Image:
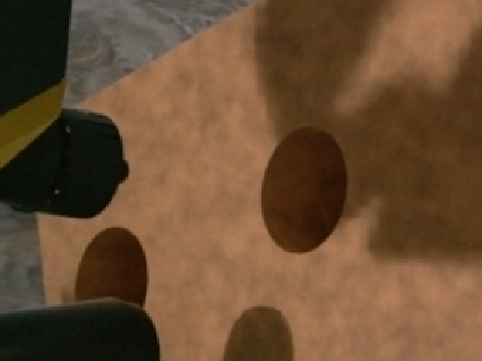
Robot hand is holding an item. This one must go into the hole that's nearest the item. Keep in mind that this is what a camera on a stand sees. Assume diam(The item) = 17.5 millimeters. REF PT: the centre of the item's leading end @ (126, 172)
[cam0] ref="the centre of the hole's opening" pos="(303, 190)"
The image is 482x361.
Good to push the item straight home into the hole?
No. Shift the item 2 mm up in the image. Then slide it straight in.
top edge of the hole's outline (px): (313, 126)
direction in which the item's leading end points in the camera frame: [0.72, 0.15, 0.67]
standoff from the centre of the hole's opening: 36 mm
